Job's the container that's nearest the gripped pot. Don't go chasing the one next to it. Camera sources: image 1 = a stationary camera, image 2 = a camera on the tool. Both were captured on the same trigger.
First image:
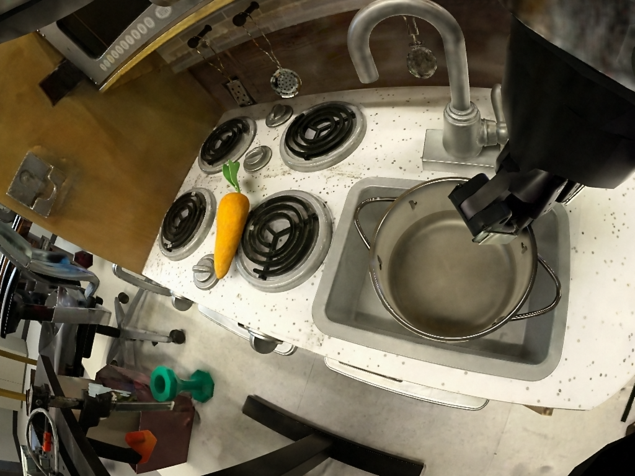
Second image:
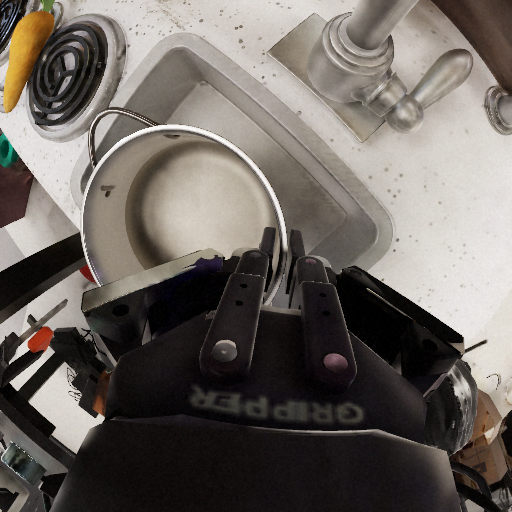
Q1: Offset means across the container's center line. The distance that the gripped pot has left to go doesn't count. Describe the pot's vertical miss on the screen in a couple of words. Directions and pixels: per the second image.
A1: Too far down

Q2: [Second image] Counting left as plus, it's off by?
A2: 5 mm

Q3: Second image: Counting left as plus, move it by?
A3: -5 mm

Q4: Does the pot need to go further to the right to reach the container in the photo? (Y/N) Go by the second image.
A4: Y
